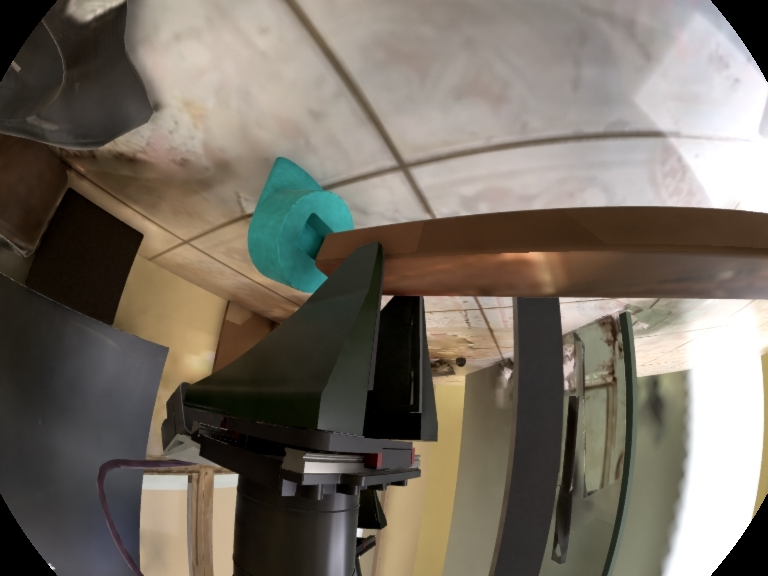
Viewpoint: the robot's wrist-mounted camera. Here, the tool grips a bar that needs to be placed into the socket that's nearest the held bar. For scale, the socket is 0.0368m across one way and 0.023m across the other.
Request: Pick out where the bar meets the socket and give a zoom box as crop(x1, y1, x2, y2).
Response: crop(190, 100, 530, 440)
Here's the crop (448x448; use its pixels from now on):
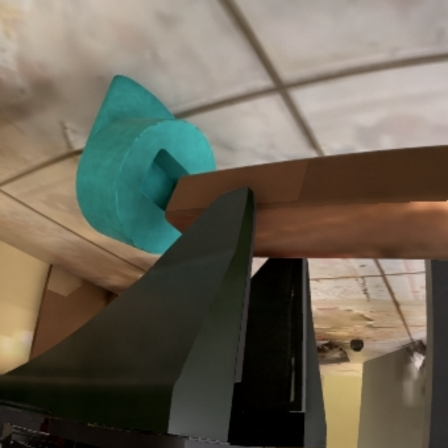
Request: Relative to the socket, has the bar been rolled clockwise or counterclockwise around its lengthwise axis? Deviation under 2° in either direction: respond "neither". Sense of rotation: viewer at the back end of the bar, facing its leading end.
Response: clockwise
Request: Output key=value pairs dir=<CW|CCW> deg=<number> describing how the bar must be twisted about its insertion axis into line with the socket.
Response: dir=CCW deg=4
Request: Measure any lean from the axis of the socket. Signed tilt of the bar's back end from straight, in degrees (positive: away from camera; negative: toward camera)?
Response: -2°
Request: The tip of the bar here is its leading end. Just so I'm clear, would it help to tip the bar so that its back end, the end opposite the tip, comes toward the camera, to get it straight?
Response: No
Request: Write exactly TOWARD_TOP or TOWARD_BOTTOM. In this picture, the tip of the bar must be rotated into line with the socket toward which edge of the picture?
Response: TOWARD_TOP
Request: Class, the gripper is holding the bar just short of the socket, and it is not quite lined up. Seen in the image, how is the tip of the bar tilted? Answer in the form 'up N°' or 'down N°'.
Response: down 13°
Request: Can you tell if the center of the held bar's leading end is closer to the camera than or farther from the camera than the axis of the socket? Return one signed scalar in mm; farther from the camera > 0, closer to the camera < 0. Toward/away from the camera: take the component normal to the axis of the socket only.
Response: -1.2
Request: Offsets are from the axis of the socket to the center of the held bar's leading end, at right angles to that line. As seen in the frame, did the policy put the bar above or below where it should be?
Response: Below
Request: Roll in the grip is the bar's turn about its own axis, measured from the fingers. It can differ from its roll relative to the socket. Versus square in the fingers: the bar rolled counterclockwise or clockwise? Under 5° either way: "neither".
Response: neither
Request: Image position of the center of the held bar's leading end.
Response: [197, 218]
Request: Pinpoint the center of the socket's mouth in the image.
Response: [172, 188]
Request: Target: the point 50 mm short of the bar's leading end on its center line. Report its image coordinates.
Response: [300, 213]
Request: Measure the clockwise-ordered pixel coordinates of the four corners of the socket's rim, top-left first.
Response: [161, 145], [203, 187], [183, 226], [136, 189]
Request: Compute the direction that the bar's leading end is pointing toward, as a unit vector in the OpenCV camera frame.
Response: [-0.83, -0.01, 0.56]
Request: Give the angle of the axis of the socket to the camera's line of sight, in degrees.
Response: 44°
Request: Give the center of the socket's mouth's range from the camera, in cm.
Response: 18.8 cm
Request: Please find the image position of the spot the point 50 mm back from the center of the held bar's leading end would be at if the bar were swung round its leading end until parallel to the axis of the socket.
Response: [298, 245]
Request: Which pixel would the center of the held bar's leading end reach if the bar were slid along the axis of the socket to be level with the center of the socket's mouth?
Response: [165, 209]
